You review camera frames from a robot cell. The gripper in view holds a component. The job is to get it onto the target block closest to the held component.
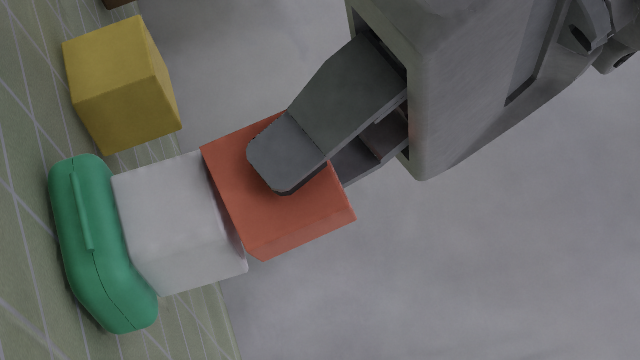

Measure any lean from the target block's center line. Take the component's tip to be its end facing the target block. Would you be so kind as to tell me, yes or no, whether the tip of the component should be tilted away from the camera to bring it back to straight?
Yes
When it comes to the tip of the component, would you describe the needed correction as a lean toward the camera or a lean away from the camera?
Away
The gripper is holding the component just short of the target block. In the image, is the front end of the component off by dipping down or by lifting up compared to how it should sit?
down
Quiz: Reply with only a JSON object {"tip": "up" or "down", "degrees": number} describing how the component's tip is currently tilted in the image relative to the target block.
{"tip": "down", "degrees": 5}
